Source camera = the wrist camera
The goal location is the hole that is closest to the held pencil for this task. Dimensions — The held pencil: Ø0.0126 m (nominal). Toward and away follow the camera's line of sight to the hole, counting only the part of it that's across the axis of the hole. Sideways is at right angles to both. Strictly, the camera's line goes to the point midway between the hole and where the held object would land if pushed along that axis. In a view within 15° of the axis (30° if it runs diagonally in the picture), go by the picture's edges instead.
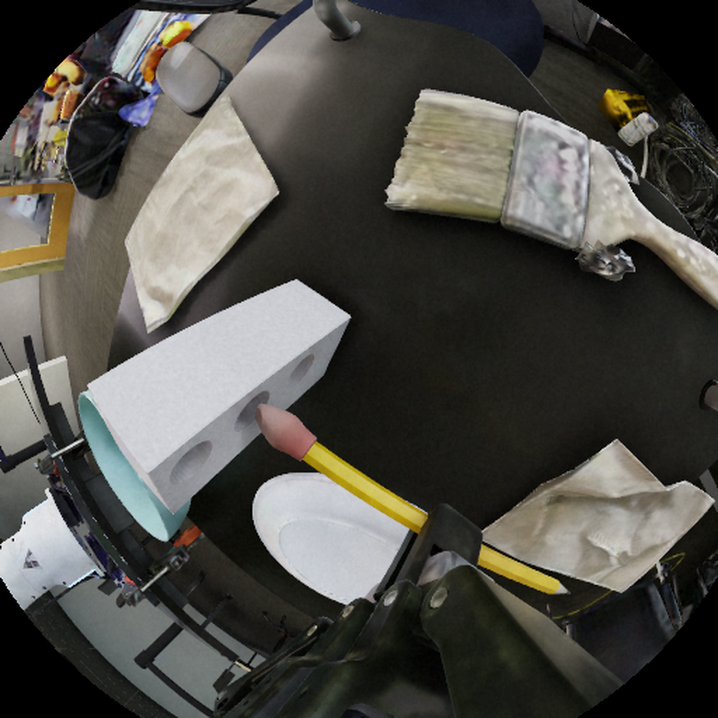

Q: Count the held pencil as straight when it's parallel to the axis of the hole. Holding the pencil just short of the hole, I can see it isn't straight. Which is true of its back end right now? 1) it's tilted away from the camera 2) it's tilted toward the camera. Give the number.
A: 1
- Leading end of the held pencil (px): [257, 410]
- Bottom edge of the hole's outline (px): [235, 431]
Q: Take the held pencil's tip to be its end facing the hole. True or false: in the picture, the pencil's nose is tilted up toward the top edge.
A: False
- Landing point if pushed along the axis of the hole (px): [254, 407]
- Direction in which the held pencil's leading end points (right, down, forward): [-0.81, -0.57, 0.08]
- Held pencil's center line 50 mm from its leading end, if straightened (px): [380, 503]
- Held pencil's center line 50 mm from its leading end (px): [381, 498]
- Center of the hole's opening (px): [252, 411]
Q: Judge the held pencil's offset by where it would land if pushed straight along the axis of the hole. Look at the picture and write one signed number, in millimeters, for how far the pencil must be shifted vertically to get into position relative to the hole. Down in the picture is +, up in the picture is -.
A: +1.5 mm
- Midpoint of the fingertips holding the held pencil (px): [447, 525]
